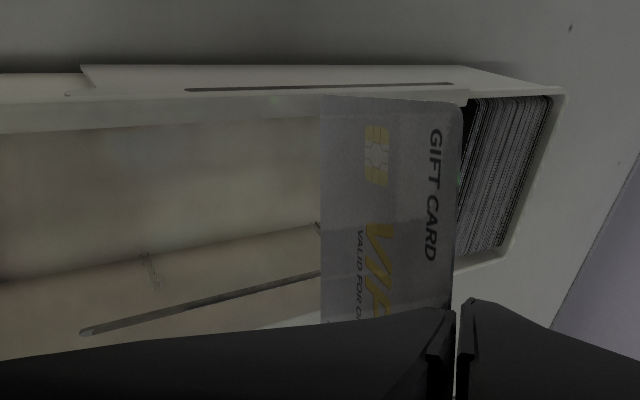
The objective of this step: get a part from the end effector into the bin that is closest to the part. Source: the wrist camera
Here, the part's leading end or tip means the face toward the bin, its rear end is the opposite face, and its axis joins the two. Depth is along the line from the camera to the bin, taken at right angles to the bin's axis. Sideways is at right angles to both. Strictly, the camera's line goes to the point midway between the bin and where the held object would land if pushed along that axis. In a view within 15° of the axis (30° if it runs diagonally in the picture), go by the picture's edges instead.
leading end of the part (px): [321, 248]
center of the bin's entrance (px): [313, 224]
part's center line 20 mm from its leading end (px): [356, 272]
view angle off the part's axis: 32 degrees
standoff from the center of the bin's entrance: 35 mm
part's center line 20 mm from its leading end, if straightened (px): [361, 290]
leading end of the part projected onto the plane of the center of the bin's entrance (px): [268, 192]
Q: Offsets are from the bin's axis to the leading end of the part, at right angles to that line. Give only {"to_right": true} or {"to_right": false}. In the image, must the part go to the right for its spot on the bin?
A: {"to_right": true}
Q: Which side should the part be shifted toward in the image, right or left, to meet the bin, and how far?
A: Right, 3 mm
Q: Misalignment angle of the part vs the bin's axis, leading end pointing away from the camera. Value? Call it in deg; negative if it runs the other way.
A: 16
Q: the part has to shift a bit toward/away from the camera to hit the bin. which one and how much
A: away, 26 mm
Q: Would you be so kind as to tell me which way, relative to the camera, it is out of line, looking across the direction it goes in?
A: Toward the camera
